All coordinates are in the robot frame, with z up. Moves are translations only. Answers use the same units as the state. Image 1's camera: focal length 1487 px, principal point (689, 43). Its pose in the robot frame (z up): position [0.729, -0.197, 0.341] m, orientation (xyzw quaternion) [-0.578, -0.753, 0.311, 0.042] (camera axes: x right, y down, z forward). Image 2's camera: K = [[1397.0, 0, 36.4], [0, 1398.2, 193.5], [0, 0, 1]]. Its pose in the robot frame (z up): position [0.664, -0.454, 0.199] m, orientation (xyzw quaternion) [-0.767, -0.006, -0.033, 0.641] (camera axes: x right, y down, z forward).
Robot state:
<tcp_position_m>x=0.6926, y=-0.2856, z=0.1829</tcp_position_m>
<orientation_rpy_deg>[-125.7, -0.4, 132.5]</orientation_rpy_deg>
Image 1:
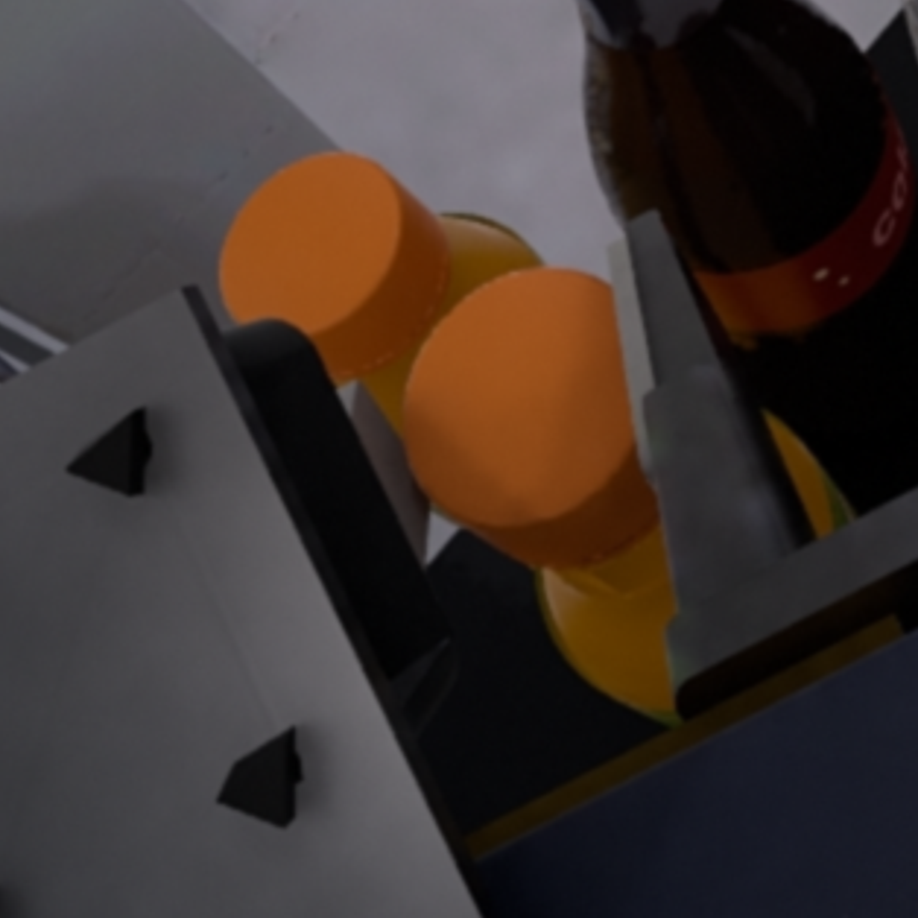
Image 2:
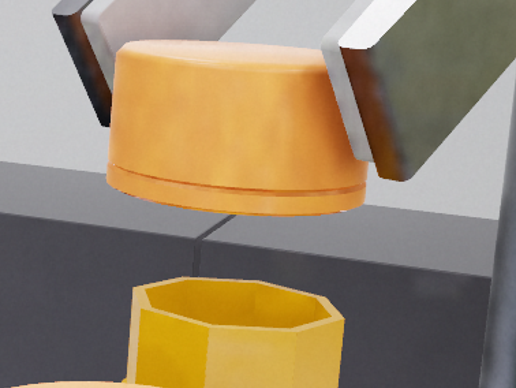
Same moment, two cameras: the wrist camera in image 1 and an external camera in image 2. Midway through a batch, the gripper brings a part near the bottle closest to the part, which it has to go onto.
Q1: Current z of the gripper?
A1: 0.1829
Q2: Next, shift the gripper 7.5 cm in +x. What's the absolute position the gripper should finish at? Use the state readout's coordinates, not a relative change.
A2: x=0.7676, y=-0.2856, z=0.1829
